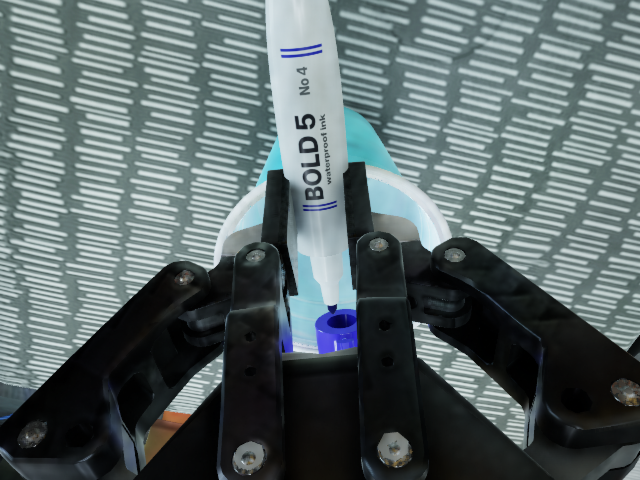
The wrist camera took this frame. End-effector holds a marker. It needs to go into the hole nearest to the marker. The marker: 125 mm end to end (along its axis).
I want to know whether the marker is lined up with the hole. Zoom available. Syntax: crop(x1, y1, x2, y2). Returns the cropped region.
crop(280, 220, 420, 360)
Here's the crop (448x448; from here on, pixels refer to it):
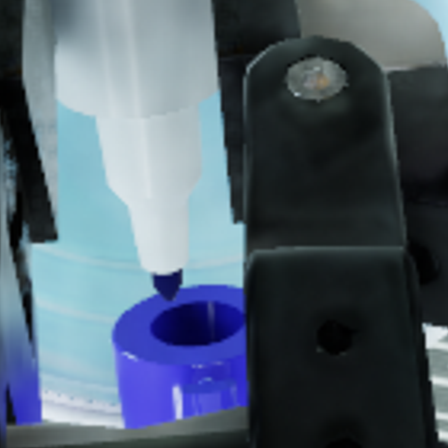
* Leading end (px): (169, 301)
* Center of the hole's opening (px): (197, 324)
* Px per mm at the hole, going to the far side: 5.0
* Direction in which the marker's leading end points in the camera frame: [0.10, 0.74, 0.66]
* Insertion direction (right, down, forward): [0.09, 0.85, 0.52]
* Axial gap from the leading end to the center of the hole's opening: 8 mm
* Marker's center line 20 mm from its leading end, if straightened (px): (156, 169)
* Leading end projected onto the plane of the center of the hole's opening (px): (175, 352)

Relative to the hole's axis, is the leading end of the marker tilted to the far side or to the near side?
Far side

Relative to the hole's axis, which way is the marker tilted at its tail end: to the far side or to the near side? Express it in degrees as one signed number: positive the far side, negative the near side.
-10

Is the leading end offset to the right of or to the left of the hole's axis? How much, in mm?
3 mm left

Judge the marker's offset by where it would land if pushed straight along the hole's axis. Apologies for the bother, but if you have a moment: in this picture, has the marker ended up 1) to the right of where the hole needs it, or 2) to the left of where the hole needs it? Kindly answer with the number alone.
2

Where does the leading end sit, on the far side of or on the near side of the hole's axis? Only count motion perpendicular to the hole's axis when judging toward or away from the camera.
Near side

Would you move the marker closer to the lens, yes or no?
No
